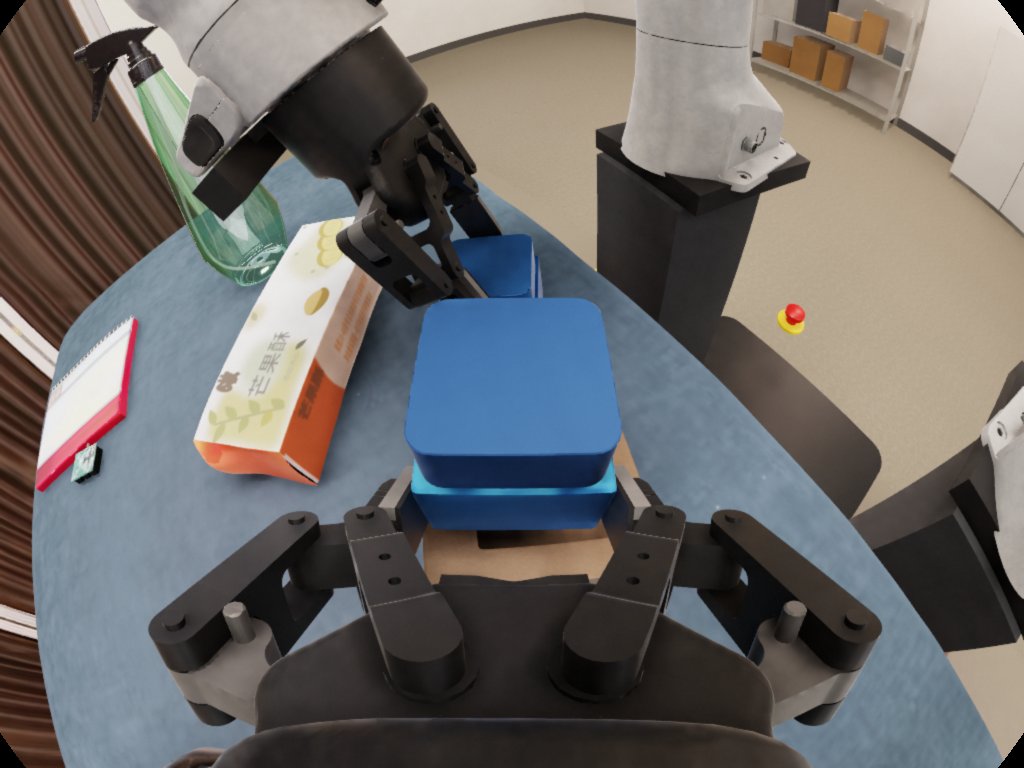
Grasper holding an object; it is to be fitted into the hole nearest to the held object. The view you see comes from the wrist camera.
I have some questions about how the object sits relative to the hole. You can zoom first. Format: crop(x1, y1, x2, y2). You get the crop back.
crop(250, 210, 700, 660)
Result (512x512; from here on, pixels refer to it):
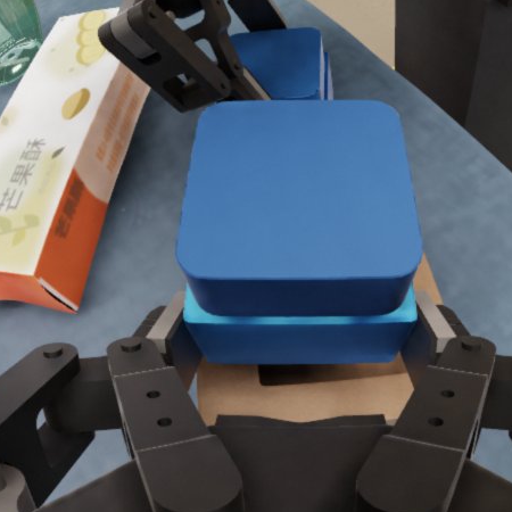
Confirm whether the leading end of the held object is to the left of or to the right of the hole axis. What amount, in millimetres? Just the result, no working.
left, 15.3 mm
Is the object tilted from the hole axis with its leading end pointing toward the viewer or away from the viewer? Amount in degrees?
away, 11 deg
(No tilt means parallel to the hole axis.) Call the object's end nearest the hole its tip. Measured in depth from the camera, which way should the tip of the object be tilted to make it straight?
Toward the camera
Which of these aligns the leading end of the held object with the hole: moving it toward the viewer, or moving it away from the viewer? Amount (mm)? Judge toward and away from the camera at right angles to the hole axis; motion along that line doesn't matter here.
away, 4.5 mm
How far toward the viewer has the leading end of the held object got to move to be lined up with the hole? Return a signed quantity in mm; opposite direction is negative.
-4.5
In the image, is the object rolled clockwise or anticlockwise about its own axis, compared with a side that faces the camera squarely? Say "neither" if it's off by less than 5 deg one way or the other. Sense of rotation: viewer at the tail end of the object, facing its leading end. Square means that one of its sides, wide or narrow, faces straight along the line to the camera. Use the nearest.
neither
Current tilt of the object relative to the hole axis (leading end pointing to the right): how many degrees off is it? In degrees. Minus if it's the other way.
6
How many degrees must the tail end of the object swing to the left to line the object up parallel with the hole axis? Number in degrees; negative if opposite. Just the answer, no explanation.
-6
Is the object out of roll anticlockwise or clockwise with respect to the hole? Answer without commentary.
clockwise
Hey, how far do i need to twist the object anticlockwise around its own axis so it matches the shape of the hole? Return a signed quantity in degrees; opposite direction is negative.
8
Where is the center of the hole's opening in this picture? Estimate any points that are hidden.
(336, 301)
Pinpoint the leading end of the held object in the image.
(300, 279)
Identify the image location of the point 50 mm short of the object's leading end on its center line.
(299, 197)
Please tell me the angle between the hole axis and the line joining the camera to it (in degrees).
36 deg
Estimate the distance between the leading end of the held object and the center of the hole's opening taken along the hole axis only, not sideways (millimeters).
12.1 mm
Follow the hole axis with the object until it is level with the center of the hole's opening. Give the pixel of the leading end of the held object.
(295, 298)
